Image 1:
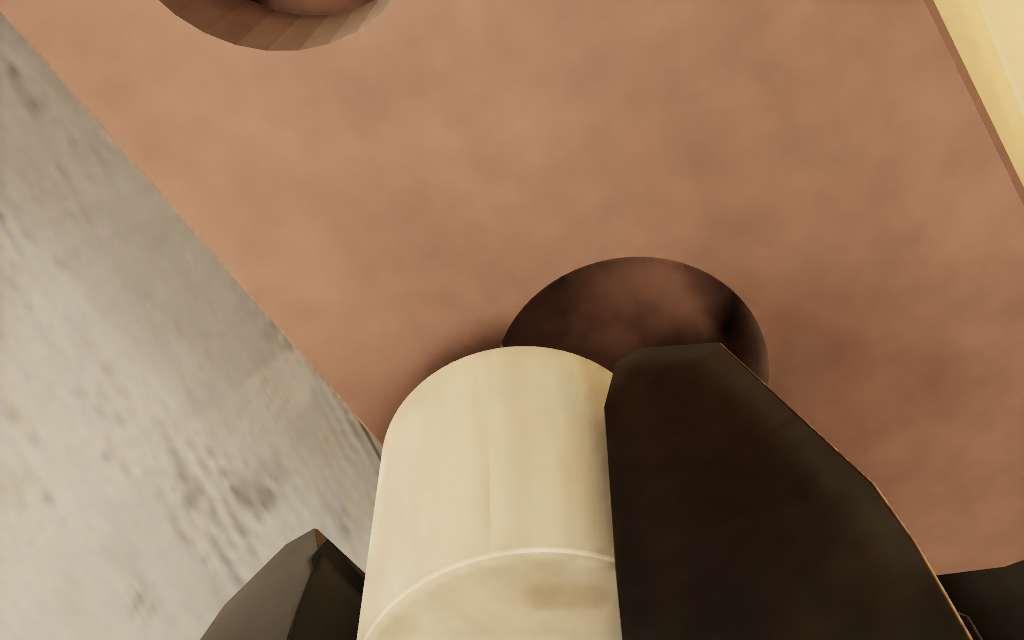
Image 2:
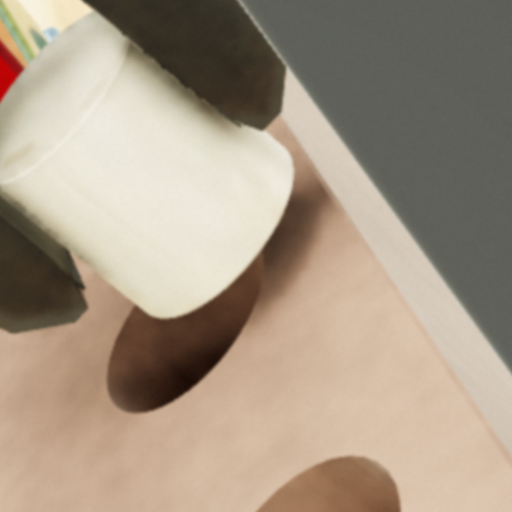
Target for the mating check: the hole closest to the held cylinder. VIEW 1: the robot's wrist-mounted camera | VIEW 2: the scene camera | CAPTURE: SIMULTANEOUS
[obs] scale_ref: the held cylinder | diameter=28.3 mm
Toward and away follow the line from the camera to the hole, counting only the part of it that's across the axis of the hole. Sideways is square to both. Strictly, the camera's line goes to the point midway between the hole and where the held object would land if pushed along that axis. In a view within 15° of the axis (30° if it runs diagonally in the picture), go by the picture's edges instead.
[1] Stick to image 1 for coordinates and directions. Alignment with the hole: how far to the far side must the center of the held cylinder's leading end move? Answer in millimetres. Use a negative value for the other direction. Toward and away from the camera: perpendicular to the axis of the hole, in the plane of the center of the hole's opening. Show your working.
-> Image 1: leading end at (520,464), hole at (630,383)
Image 2: leading end at (217,231), hole at (183,321)
Let g be the gap along the axis, d the offset away from image 1's camera, and s the offset to the right in image 1
s ≈ -12.4 mm
In image 1 it looks 5.8 mm out along the axis: 0.51 g + 0.86 d + 0.09 s = 5.8
In image 2 it looks 3.9 mm out along the axis: 0.88 g + 0.36 d + 0.3 s = 3.9
Solving: g = 7.1 mm, d = 3.8 mm
Answer: -3.8
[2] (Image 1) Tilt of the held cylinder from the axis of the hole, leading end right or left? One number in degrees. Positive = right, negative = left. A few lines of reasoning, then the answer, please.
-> Leading end at (520,464)
20 mm back along its center line: (529,601)
If it were straight, that would be at (523,597)
The difference has a component of 5.7 px right
At about 11.68 px/mm, that's 5.7 / 11.68 = 0.5 mm
Its back end leans asin(0.5 / 20) = 1° that way, so its leading end points left
Answer: -1
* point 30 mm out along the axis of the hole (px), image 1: (671,569)
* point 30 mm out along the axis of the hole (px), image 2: (24,193)
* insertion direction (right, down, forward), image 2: [0.67, 0.56, 0.48]
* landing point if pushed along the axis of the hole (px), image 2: (253,262)
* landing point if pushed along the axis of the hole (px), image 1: (519,426)
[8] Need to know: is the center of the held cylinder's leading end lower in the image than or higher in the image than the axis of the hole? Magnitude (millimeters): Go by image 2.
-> higher, 12.1 mm
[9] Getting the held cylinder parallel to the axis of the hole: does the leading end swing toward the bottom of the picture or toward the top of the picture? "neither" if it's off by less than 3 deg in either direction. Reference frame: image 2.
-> neither
